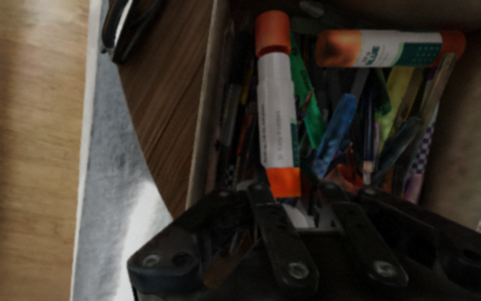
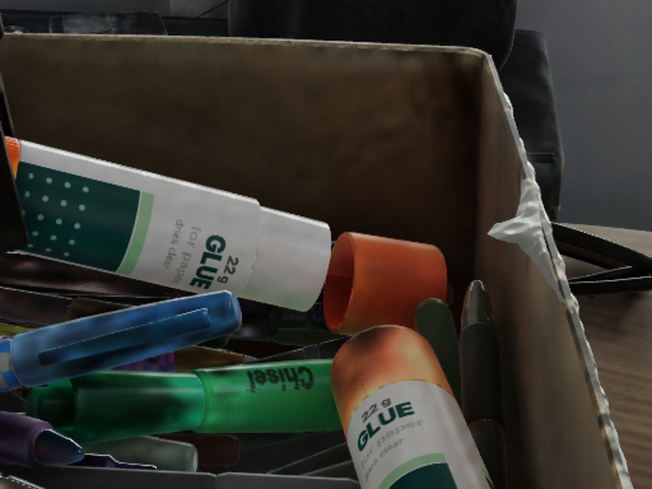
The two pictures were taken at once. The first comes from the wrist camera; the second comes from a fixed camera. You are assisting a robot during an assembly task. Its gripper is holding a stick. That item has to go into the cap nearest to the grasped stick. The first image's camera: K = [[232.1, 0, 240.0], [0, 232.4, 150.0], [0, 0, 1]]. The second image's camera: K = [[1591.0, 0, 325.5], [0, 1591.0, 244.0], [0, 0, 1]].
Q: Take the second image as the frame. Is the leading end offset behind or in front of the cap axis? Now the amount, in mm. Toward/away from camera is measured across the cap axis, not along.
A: 0.8 mm in front

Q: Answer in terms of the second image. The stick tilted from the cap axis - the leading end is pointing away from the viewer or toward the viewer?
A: Away

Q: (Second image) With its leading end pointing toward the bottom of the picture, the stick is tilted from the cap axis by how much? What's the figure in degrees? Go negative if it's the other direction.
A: +5

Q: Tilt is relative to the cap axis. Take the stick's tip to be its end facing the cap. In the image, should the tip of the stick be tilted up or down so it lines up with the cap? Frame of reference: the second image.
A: up

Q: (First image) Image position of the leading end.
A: (273, 61)

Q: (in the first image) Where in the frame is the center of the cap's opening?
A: (273, 53)

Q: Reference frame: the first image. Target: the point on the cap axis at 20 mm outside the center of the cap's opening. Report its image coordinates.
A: (274, 79)

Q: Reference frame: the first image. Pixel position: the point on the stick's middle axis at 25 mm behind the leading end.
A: (275, 93)

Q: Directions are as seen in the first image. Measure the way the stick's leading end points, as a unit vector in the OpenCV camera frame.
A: [-0.04, -0.99, 0.14]

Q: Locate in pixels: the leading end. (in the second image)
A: (313, 266)

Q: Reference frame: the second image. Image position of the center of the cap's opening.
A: (338, 282)

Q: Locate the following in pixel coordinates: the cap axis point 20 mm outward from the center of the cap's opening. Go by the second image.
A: (264, 271)

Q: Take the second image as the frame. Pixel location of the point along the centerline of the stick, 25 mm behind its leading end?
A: (221, 244)

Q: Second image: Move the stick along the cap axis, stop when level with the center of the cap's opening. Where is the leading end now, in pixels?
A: (341, 270)

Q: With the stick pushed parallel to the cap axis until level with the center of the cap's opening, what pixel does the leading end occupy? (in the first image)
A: (273, 51)

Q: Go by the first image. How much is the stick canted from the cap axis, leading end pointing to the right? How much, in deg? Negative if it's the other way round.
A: -1
